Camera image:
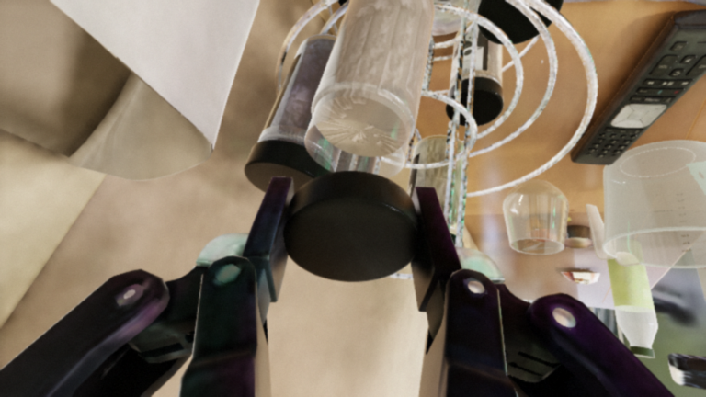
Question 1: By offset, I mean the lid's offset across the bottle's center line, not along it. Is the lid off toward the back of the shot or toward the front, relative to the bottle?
Toward the back
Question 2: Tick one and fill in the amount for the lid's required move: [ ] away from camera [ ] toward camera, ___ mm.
Toward camera, 1.9 mm
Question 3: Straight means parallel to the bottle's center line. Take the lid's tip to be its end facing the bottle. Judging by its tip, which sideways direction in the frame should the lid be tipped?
Right
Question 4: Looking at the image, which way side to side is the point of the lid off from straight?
Left
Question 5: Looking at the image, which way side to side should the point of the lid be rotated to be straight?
Right
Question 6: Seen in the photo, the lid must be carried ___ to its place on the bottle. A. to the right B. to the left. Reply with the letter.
B
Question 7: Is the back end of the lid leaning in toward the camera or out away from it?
toward
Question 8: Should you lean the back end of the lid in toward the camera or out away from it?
away
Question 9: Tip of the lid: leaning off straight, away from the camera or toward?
Away
